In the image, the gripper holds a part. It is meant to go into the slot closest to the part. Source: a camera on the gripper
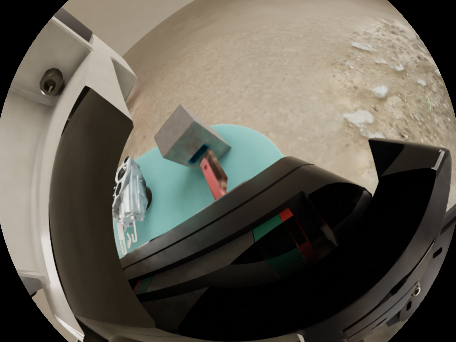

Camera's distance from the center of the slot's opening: 13.7 cm
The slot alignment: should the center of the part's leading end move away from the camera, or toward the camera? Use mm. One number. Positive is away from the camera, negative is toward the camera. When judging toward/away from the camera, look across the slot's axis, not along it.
-5
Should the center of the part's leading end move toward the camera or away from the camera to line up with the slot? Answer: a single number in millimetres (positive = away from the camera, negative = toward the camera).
-5
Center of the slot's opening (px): x=198, y=154
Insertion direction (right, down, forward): [-0.55, -0.69, 0.47]
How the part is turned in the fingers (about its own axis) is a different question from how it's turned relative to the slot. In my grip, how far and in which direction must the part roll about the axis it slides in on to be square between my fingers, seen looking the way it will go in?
30.5° clockwise
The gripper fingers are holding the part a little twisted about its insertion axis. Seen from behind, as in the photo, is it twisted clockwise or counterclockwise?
Counterclockwise
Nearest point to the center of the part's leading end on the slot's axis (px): x=200, y=156
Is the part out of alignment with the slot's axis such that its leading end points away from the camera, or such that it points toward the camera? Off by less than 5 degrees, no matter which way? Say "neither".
neither
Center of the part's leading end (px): x=205, y=157
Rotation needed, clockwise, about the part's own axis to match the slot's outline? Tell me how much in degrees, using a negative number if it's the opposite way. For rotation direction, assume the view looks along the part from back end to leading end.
22.2
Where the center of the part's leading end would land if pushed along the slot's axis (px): x=203, y=155
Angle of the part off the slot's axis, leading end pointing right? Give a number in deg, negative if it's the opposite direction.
7.4
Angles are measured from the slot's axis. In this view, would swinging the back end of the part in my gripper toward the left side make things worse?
Yes
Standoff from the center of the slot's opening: 3 mm
